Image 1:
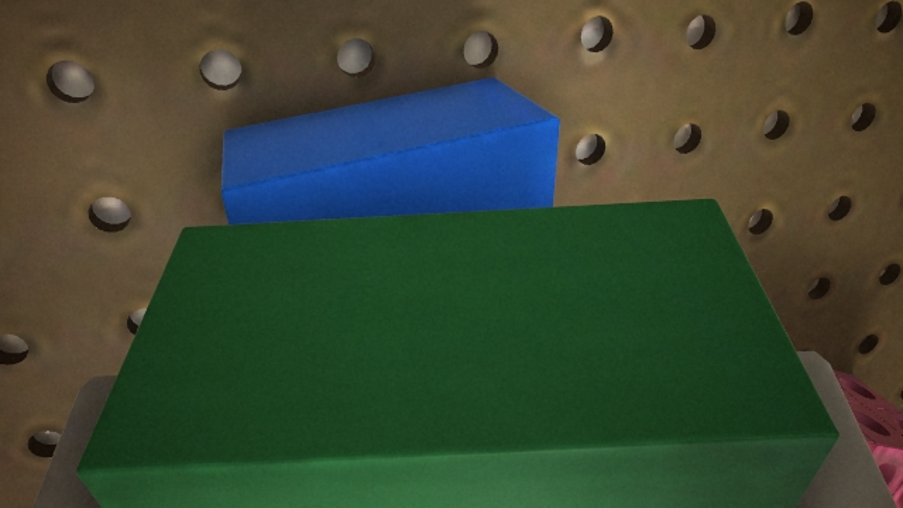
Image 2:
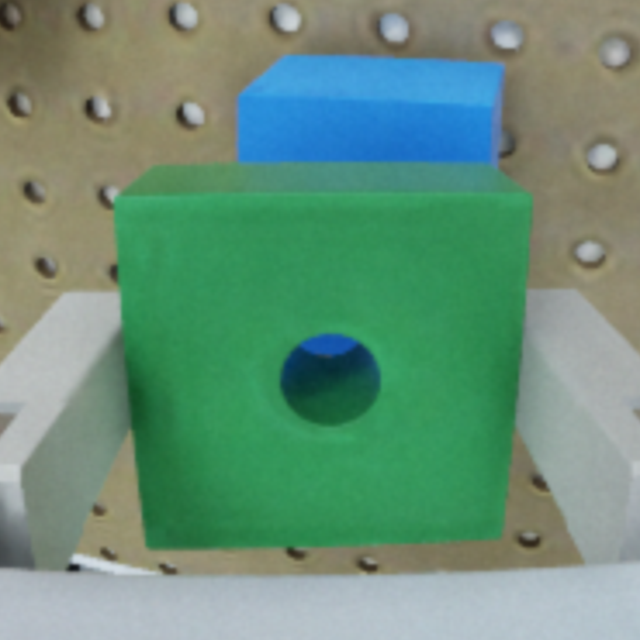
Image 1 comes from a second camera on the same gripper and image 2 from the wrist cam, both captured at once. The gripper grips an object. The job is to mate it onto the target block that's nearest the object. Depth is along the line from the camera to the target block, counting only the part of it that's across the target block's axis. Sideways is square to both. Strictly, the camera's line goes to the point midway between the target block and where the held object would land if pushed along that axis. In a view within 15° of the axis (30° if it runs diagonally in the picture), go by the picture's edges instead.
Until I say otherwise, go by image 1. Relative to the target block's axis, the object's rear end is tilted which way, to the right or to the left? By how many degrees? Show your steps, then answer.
Leading end at (452, 375)
10 mm back along its center line: (454, 436)
If it were straight, that would be at (474, 421)
The difference has a component of 24.5 px to the left
At about 7.69 px/mm, that's 24.5 / 7.69 = 3.2 mm
Its rear end leans asin(3.2 / 10) = 19° that way, so its leading end points to the right
=> Left, 19 degrees
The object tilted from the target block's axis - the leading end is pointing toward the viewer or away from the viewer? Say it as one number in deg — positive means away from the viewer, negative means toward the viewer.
-9
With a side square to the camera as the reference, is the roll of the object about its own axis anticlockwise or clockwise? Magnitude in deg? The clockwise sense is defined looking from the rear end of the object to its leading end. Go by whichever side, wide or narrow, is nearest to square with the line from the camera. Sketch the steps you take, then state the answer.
Across its leading end, its midline runs from (238, 383) to (668, 367)
Square to the camera, that would run from (237, 382) to (667, 369)
So it's rolled about 1° anticlockwise
=> Anticlockwise, 1 degree
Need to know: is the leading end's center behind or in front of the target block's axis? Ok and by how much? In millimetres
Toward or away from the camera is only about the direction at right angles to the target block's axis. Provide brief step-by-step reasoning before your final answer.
Image 1: leading end at (452, 375), target block at (414, 312)
Image 2: leading end at (322, 322), target block at (352, 239)
Let g be the gap along the axis, d the offset away from image 1's camera, and s the offset to the right in image 1
s ≈ 1.3 mm
In image 1 it looks 10.5 mm out along the axis: 0.56 g + 0.83 d - 0.01 s = 10.5
In image 2 it looks 16.4 mm out along the axis: 0.5 g - 0.66 d + 0.56 s = 16.4
Solving: g = 25.4 mm, d = -4.5 mm
=> In front, 4.5 mm
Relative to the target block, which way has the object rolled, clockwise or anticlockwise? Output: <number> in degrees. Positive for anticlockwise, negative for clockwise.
0
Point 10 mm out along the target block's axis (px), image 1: (428, 343)
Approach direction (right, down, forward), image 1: [-0.28, -0.44, 0.86]
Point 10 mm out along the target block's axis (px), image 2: (341, 261)
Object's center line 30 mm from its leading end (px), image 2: (323, 384)
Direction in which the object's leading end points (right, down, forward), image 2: [-0.04, -0.34, 0.94]
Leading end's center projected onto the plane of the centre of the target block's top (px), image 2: (353, 259)
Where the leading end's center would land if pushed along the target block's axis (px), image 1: (412, 289)
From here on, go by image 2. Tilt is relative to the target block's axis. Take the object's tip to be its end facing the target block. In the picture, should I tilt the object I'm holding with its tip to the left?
No
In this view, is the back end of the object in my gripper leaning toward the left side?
No
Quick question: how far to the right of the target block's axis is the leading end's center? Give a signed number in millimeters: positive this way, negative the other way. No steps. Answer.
1.9
